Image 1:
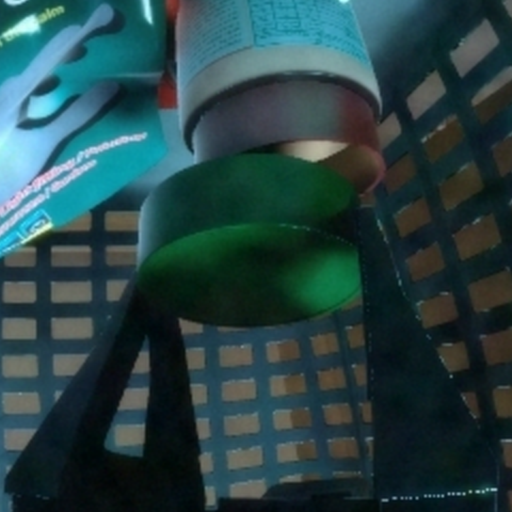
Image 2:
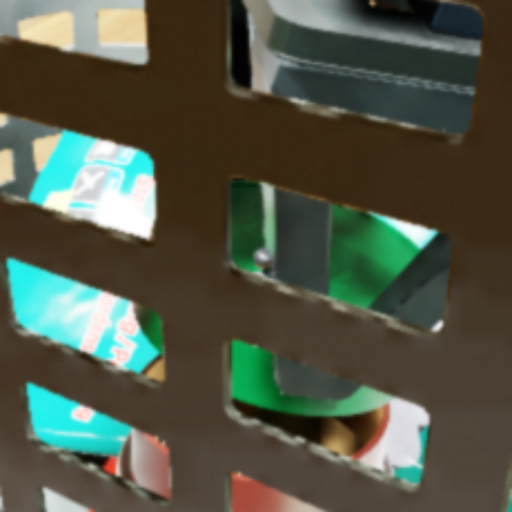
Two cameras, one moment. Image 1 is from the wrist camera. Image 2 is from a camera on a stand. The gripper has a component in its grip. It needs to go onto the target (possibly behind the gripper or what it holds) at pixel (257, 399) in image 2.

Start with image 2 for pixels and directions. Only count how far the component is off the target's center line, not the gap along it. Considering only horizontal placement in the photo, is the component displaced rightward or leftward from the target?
It's displaced rightward.
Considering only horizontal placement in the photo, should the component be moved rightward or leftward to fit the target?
It should be moved leftward.
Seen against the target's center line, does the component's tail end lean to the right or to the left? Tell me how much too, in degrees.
13 degrees right
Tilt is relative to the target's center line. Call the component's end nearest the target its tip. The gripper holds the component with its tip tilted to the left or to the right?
The tip is tilted to the left.
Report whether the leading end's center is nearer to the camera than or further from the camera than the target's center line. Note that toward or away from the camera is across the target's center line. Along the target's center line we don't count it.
further
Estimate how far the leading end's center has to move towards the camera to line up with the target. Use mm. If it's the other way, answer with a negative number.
13.8
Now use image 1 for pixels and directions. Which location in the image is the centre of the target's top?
(292, 185)
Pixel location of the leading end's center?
(251, 225)
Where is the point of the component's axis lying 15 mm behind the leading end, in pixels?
(254, 270)
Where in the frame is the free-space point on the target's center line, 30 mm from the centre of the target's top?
(306, 279)
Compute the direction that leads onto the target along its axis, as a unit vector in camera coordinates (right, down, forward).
[-0.10, -0.94, 0.32]
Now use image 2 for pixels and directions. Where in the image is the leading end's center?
(271, 325)
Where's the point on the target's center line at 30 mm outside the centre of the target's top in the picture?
(265, 289)
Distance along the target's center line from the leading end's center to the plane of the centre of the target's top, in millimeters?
11.6 mm
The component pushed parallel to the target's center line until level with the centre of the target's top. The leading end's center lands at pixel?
(268, 365)
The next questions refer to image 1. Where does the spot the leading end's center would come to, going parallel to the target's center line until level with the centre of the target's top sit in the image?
(247, 190)
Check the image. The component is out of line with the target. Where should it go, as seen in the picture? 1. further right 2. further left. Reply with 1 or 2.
1
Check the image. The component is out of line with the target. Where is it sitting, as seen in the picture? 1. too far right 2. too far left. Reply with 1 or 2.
2
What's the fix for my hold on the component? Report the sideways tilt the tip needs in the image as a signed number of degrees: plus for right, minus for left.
-2°
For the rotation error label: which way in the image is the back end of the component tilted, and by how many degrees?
Left, 2°
